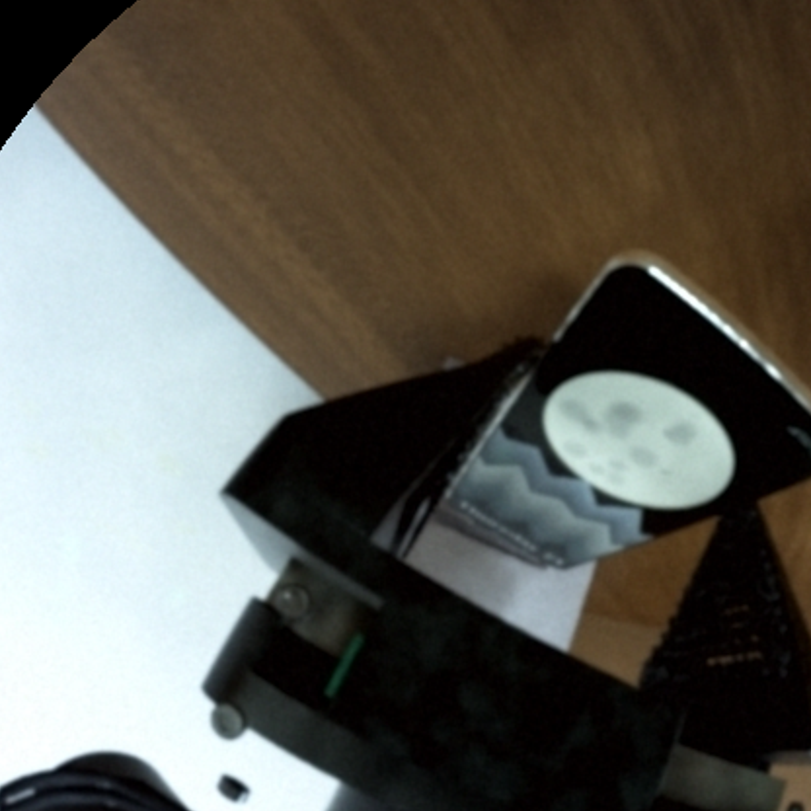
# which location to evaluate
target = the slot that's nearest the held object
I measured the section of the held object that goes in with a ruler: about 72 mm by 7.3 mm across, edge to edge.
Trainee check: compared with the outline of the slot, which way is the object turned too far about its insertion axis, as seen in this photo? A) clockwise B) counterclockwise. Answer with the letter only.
A

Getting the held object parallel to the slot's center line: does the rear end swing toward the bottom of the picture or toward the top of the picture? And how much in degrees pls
Down, 2°

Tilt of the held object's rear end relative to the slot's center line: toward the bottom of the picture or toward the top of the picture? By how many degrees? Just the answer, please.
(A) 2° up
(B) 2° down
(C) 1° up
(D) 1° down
A
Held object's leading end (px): (505, 532)
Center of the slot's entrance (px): (493, 540)
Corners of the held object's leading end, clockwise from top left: (454, 493), (560, 558), (555, 569), (447, 505)
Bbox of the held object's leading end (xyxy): [447, 493, 560, 569]
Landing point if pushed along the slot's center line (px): (490, 542)
